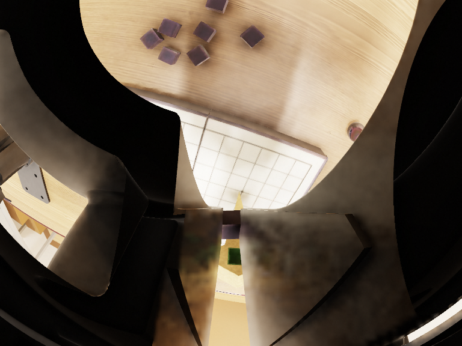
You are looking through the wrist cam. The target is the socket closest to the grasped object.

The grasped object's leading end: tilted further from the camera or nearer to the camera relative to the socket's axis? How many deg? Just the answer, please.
nearer, 1°

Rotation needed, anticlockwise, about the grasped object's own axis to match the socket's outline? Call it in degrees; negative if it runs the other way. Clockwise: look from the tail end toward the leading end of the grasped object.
-7

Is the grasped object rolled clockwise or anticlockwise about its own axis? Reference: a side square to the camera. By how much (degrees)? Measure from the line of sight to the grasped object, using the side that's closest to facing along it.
anticlockwise, 9°

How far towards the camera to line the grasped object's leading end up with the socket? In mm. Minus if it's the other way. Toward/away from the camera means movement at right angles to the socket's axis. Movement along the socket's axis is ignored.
3.5

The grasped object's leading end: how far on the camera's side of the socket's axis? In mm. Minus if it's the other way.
-3.5

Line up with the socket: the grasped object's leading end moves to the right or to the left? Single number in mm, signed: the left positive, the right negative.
-6.4
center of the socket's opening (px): (239, 256)
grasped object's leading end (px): (230, 232)
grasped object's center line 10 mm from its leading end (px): (231, 218)
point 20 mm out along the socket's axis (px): (242, 234)
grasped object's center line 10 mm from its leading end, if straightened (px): (230, 219)
